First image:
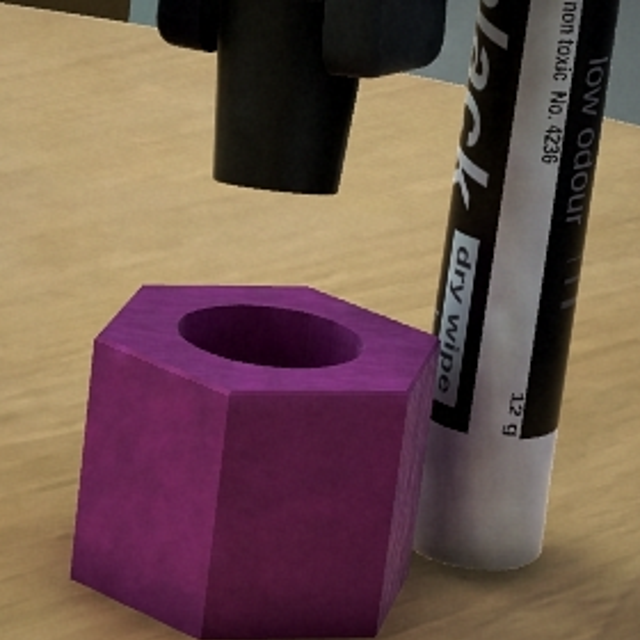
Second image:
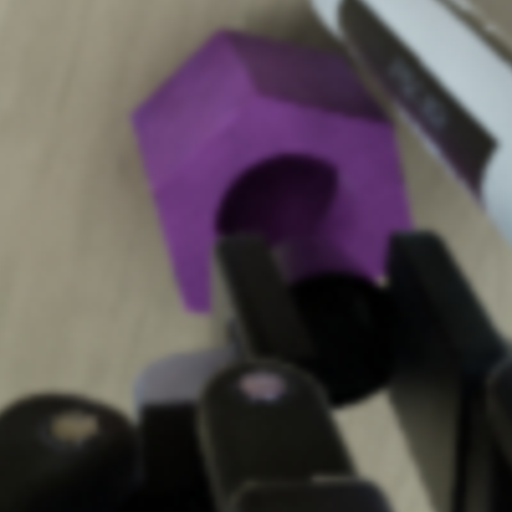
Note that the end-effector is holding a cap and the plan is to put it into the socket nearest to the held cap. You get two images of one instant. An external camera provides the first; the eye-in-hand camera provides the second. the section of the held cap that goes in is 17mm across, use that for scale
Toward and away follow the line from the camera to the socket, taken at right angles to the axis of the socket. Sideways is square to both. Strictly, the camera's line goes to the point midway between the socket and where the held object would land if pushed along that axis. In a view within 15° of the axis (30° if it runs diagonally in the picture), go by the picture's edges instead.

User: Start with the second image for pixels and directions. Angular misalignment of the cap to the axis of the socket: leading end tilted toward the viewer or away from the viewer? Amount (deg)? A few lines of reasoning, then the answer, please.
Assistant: If it were straight, the cap would be seen about 33° from end-on
It's seen about 20° from end-on
Its tail end leans 33 - 20 = 13° toward the viewer, so its leading end points away from the viewer
Answer: away, 13 deg

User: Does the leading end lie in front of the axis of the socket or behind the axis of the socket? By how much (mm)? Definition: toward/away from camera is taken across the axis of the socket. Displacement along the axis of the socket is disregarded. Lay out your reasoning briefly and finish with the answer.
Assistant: The second image: leading end at [306, 285], socket at [287, 220]
The first image: leading end at [274, 187], socket at [270, 336]
Let g be the gap along the axis, d the offset away from the second image's camera, and s the offset to the right in the second image
s ≈ -1.6 mm
In the second image it looks 9.5 mm out along the axis: 0.5 g + 0.87 d + 0.01 s = 9.5
In the first image it looks 17.6 mm out along the axis: 0.95 g - 0.32 d = 17.6
Solving: g = 18.6 mm, d = 0.2 mm
Answer: behind, 0.2 mm

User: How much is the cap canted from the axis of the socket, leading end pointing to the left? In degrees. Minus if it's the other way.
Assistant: 0

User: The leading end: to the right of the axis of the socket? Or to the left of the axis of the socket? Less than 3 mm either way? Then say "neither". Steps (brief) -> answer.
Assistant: Leading end at [306, 285], socket at [287, 220]
Gap along the axis ≈ 18.7 mm
Pushed straight in, it lands at [278, 226]
Its miss has a component of 10.5 px to the left
Scale that way ≈ 6.41 px/mm
Offset = 10.5 / 6.41 = 1.6 mm
Answer: neither

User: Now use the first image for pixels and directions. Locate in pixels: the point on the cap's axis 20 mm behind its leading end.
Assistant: [294, 19]

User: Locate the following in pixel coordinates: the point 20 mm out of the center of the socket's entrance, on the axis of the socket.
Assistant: [289, 178]

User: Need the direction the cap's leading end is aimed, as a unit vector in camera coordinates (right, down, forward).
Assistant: [-0.11, 0.98, 0.16]

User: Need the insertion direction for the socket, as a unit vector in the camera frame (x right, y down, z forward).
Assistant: [-0.11, 0.92, 0.37]

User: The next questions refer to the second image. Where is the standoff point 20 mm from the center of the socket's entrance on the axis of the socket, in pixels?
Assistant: [318, 283]

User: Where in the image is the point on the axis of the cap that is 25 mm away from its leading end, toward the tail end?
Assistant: [336, 349]

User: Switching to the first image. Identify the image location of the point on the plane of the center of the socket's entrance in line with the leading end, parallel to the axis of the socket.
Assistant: [257, 335]

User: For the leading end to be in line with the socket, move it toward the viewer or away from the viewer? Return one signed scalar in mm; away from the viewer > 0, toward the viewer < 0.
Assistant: 0.3

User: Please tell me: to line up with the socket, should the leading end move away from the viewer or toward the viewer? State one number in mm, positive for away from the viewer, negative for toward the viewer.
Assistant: 0.3
